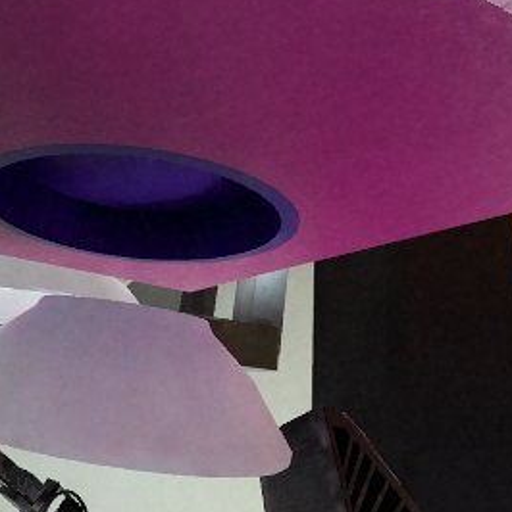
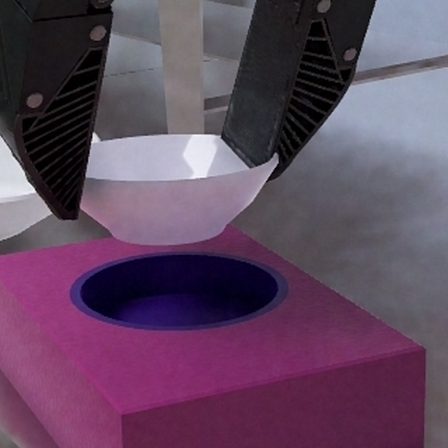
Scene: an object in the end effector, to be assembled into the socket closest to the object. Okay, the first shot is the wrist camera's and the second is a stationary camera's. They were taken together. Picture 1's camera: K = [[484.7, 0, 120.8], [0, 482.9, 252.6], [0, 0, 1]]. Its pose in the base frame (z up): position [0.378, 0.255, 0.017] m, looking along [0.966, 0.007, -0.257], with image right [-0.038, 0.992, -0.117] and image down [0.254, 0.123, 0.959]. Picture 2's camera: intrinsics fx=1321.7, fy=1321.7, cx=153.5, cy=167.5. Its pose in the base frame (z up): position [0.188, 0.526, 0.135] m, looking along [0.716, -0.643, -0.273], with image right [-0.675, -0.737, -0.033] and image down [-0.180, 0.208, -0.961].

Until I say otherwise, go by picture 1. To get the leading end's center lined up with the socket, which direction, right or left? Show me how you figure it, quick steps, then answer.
Leading end at x=124, y=311, socket at x=128, y=221
Gap along the axis ≈ 19.2 mm
Pushed straight in, it lands at x=134, y=226
Its miss has a component of 5.9 px right
Scale that way ≈ 4.53 px/mm
Offset = 5.9 / 4.53 = 1.3 mm
=> left

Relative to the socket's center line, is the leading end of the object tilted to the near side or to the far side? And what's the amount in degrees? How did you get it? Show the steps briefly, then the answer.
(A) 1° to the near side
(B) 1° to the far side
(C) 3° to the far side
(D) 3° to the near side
If it were straight, the object would be seen about 82° from end-on
It's seen about 85° from end-on
Its rear end leans 85 - 82 = 3° to the far side, so its leading end points to the near side
=> D

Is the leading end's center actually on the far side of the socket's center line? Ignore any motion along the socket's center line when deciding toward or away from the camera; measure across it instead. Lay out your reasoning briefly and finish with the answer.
Picture 1: leading end at x=124, y=311, socket at x=128, y=221
Picture 2: leading end at x=167, y=229, socket at x=178, y=287
Let g be the gap along the axis, d the offset away from picture 1's camera, and s the offset to the right in picture 1
s ≈ 1.3 mm
In picture 1 it looks 19.1 mm out along the axis: 0.95 g + 0.32 d = 19.1
In picture 2 it looks -3.0 mm across the axis (right is positive): -0.7 d - 0.72 s = -3.0
Solving: g = 19.1 mm, d = 2.9 mm
=> yes

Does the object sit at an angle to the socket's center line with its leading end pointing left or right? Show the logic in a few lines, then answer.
Leading end at x=124, y=311
20 mm back along its center line: x=109, y=407
If it were straight, that would be at x=112, y=408
The difference has a component of 3.3 px left
At about 4.91 px/mm, that's 3.3 / 4.91 = 0.7 mm
Its rear end leans asin(0.7 / 20) = 2° that way, so its leading end points right
=> right
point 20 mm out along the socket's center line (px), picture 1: x=117, y=312
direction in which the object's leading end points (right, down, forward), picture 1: [0.15, -0.97, 0.21]
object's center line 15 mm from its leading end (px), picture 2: x=165, y=183
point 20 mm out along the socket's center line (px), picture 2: x=177, y=228
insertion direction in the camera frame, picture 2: [0.03, 0.96, 0.27]
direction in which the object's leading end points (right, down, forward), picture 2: [0.04, 0.98, 0.21]
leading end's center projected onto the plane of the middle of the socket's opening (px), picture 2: x=169, y=286

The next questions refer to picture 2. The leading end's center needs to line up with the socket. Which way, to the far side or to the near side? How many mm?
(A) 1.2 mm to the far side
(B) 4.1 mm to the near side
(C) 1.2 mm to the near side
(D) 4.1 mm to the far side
C
